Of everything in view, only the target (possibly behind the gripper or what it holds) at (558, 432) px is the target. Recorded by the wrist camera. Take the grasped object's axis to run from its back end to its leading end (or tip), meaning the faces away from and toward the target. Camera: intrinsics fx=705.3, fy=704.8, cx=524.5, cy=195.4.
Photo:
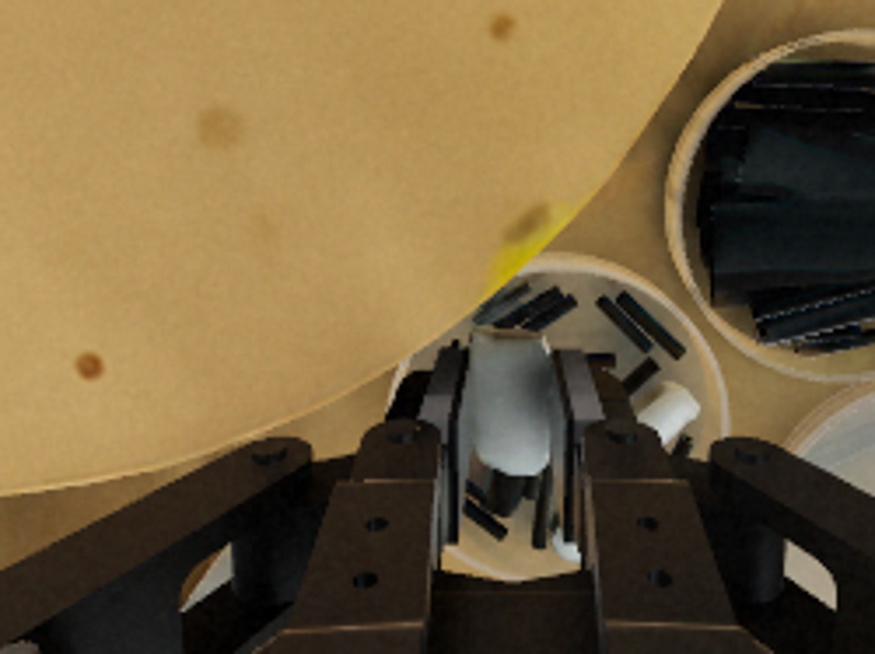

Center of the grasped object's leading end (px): [509, 393]
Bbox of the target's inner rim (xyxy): [391, 271, 723, 582]
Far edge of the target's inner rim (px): [569, 581]
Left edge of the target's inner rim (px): [392, 446]
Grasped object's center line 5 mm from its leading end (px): [509, 403]
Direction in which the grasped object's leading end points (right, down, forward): [-0.02, -0.15, 0.99]
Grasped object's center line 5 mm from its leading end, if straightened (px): [509, 403]
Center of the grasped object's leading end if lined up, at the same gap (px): [566, 492]
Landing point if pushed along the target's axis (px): [509, 346]
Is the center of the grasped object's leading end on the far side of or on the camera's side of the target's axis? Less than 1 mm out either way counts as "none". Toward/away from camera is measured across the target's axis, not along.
Camera's side
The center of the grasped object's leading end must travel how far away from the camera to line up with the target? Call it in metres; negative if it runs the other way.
+0.025
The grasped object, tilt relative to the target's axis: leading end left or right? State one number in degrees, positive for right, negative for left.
0
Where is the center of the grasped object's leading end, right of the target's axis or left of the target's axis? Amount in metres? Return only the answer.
Left, 0.011 m
